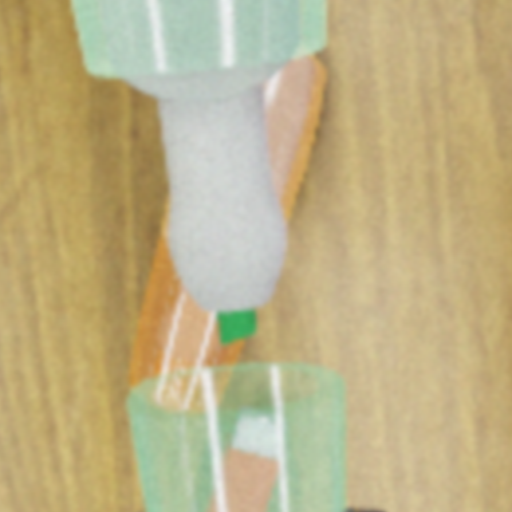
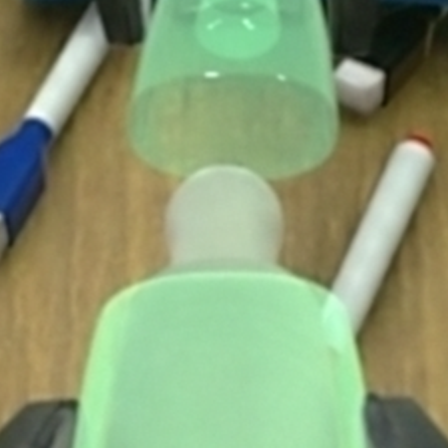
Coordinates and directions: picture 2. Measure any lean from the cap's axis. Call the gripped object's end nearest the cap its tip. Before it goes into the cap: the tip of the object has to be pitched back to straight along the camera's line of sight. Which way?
Toward the lens
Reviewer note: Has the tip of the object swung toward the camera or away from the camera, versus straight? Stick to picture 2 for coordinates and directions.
The tip has swung 3° away from the camera.
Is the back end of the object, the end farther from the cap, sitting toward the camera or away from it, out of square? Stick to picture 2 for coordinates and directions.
Toward the camera
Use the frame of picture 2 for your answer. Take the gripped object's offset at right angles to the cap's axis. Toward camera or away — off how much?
2.1 mm away from the camera.
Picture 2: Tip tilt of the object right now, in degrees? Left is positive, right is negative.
+2°
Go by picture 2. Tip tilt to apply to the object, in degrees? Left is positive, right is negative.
-2°
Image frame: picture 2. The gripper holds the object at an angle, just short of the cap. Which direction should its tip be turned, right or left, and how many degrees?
Right, 2 degrees
